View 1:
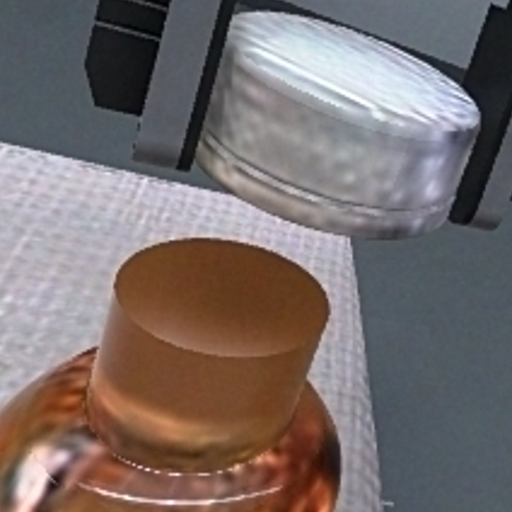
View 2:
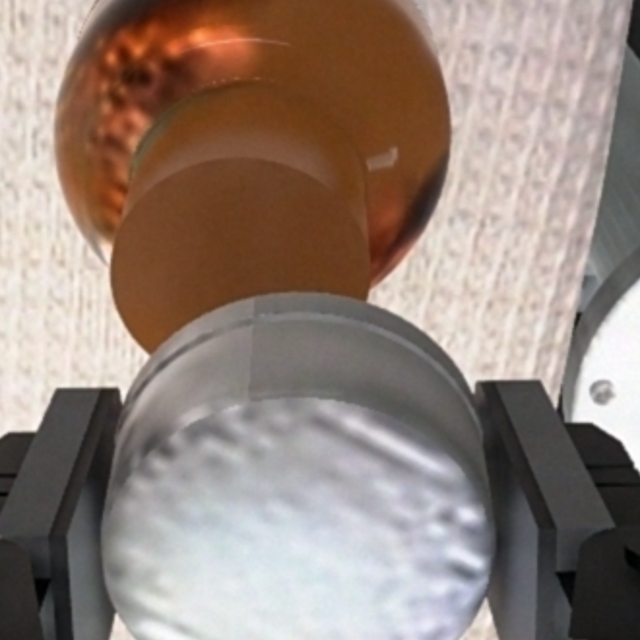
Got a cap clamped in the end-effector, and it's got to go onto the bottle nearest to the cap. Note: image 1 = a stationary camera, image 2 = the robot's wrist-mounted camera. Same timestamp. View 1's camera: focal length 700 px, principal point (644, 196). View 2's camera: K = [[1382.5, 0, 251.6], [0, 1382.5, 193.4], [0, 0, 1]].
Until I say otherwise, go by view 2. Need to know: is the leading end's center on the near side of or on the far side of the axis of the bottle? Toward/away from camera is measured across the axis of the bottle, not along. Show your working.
View 2: leading end at (299, 451), bottle at (240, 277)
View 1: leading end at (329, 170), bottle at (231, 292)
Let g be the gap along the axis, d the offset away from view 2's camera, and s the offset to the right in view 2
s ≈ 6.8 mm
In view 2 it looks 19.2 mm out along the axis: 0.47 g + 0.88 d - 0.04 s = 19.2
In view 1 it looks 22.4 mm out along the axis: 0.81 g - 0.58 d + 0.1 s = 22.4
Solving: g = 30.9 mm, d = 5.6 mm
So: far side

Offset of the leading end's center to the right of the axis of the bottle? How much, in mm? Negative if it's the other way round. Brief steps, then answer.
Leading end at (299, 451), bottle at (240, 277)
Gap along the axis ≈ 30.7 mm
Pushed straight on, it lands at (293, 314)
Its miss has a component of 52.3 px right
Scale that way ≈ 7.64 px/mm
Offset = 52.3 / 7.64 = 6.8 mm
So: 6.8

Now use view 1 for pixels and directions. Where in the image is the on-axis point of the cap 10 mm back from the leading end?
(349, 118)

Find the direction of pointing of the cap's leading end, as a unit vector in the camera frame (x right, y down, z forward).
[-0.45, 0.84, 0.29]

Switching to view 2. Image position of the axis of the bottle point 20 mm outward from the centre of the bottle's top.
(238, 359)

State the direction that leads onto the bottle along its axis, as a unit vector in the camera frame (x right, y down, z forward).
[0.01, -0.42, 0.91]

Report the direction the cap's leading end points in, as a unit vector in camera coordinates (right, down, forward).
[0.01, -0.41, 0.91]

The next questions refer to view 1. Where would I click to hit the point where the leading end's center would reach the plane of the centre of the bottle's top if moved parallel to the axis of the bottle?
(273, 316)

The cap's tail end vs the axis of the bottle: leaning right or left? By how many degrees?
0°

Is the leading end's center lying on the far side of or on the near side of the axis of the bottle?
near side

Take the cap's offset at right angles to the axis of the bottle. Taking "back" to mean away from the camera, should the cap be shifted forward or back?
back
